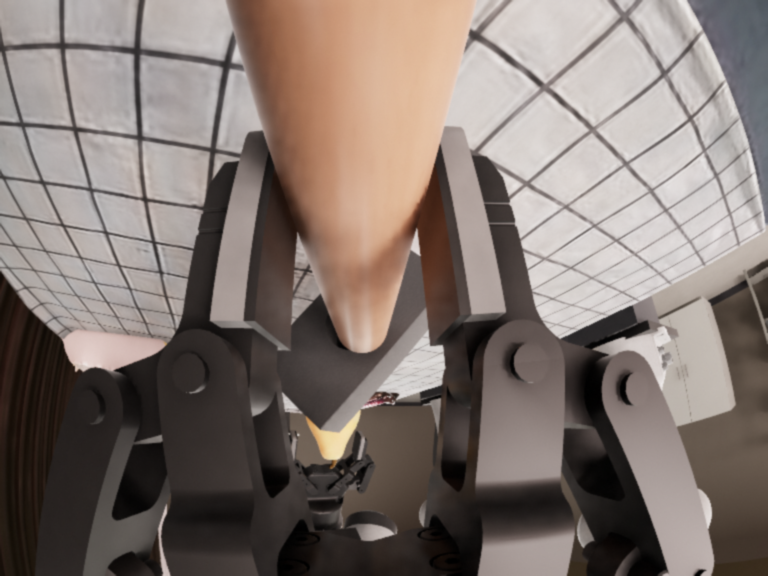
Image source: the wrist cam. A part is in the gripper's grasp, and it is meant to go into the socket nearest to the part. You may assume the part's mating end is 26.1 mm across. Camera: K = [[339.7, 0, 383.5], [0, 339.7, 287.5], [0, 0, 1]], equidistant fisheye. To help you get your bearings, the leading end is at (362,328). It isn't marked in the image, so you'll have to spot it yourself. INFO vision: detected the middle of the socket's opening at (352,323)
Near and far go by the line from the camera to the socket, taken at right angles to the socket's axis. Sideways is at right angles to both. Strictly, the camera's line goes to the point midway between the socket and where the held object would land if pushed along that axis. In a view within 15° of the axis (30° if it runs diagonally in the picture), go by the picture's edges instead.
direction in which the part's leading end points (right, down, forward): [-0.05, 0.33, 0.94]
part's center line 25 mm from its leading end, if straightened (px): (352,310)
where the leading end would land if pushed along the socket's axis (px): (363,330)
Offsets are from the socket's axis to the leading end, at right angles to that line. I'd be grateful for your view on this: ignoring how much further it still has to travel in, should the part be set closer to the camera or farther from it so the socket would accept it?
farther
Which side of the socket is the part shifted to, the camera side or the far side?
The camera side, 6 mm.
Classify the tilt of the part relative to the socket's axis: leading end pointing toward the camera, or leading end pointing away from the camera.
away
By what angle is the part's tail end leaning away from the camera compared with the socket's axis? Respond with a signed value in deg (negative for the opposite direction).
-11
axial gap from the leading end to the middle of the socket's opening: 3 mm
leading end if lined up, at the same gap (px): (351,321)
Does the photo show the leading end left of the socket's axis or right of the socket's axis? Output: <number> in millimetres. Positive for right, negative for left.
+3
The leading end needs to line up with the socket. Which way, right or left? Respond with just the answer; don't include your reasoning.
left
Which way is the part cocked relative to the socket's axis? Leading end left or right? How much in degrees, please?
5° left
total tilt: 12°
